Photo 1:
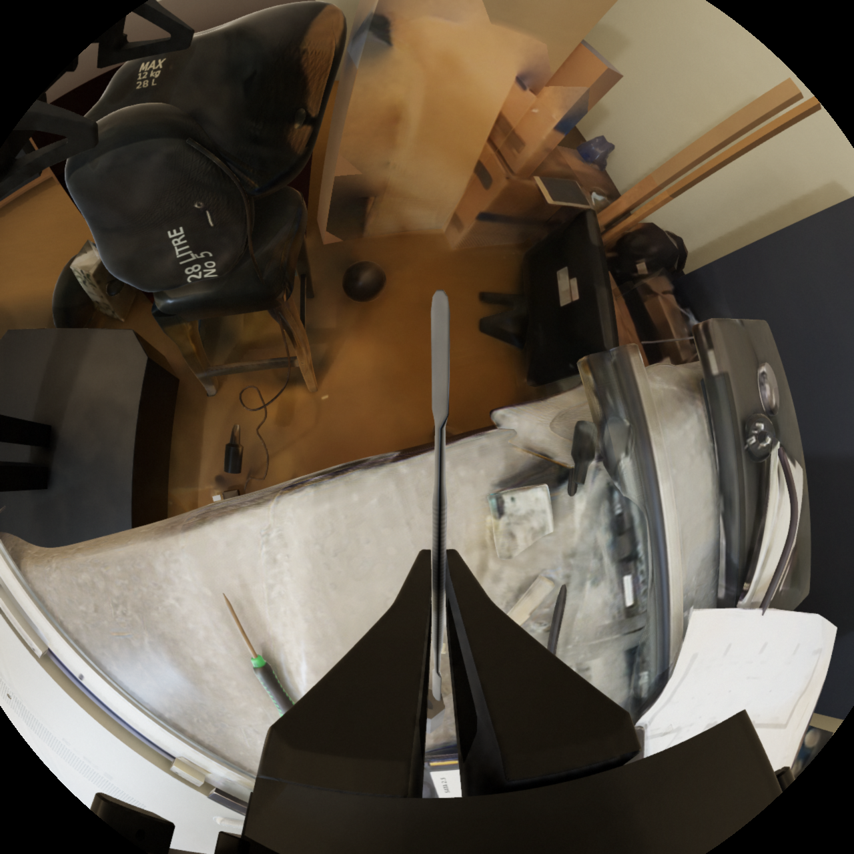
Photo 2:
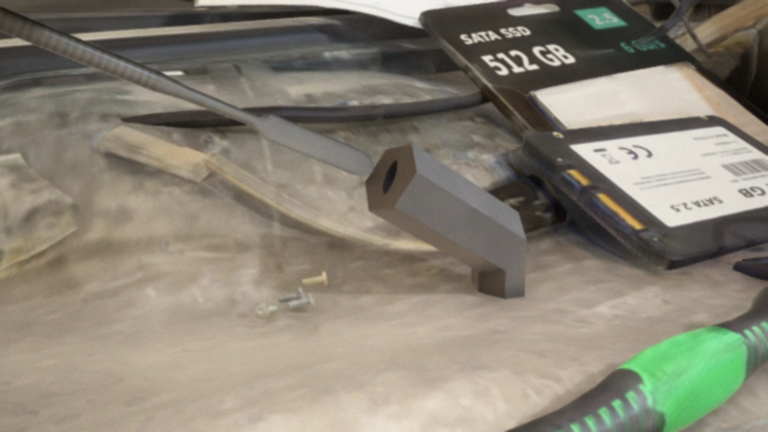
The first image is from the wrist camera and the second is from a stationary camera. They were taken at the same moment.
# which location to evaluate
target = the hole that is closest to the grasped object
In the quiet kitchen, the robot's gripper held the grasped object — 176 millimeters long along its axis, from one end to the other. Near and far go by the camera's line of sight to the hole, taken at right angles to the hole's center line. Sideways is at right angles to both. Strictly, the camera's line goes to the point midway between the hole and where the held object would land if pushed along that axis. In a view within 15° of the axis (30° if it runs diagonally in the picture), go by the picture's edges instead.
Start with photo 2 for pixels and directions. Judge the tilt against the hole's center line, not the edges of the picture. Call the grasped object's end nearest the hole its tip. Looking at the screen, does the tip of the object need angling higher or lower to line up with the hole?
Lower

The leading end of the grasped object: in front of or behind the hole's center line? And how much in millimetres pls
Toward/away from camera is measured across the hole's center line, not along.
5 mm behind

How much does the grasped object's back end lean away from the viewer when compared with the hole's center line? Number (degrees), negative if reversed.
1

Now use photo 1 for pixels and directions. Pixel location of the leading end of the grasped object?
[436, 699]

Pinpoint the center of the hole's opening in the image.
[427, 703]

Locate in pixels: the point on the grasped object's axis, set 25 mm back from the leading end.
[436, 677]

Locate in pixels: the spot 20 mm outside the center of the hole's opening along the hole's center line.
[427, 691]

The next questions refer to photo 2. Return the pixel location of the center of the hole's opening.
[390, 177]

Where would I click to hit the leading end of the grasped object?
[373, 168]

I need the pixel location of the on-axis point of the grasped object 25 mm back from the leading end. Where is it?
[282, 132]

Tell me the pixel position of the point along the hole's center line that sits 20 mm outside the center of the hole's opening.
[325, 138]

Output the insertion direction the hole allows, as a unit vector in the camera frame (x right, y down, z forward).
[0.72, 0.40, 0.57]

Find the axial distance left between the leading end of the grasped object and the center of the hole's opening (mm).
2

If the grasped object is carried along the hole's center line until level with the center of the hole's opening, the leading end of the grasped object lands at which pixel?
[380, 172]

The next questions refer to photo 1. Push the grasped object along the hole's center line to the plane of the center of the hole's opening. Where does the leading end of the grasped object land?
[436, 700]

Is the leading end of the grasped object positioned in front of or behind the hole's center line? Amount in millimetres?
2 mm behind

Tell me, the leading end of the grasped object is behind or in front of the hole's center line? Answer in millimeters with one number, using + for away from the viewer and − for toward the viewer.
2
